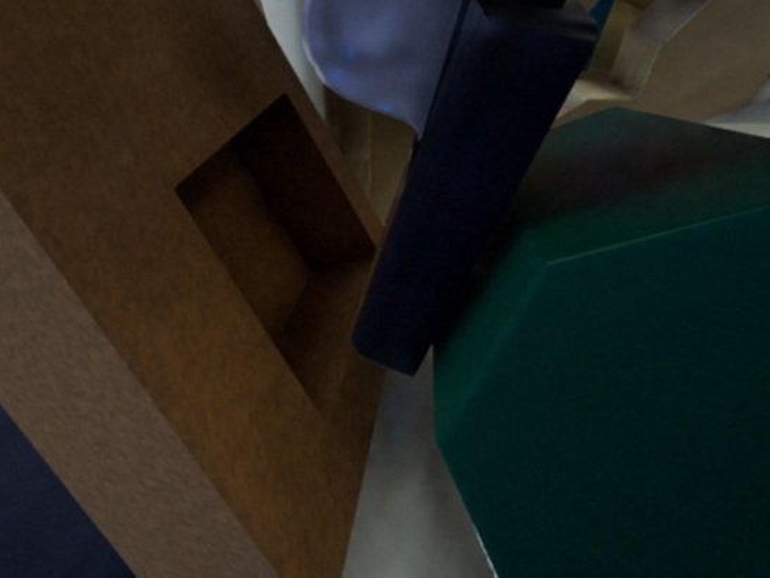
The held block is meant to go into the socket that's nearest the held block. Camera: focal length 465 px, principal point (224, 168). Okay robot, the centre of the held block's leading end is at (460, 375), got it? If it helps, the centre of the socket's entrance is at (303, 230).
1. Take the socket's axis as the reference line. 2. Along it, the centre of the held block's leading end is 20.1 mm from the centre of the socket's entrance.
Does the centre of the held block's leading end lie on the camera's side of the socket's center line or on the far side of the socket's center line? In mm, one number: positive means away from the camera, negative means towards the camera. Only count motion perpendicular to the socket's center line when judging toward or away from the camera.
-8.9

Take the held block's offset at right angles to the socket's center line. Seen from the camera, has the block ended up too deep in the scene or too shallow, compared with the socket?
Too shallow

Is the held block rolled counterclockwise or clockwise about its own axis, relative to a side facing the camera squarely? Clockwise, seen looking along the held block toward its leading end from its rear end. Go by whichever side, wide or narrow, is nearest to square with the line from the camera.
counterclockwise

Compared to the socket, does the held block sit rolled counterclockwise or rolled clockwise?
clockwise

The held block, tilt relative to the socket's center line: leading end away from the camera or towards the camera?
towards

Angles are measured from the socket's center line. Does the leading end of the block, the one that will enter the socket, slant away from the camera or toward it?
toward

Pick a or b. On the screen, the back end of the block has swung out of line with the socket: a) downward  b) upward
b
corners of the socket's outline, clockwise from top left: (172, 188), (285, 91), (380, 255), (328, 427)
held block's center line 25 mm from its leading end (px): (757, 327)
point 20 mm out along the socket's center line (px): (421, 192)
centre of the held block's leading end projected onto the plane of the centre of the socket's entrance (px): (309, 388)
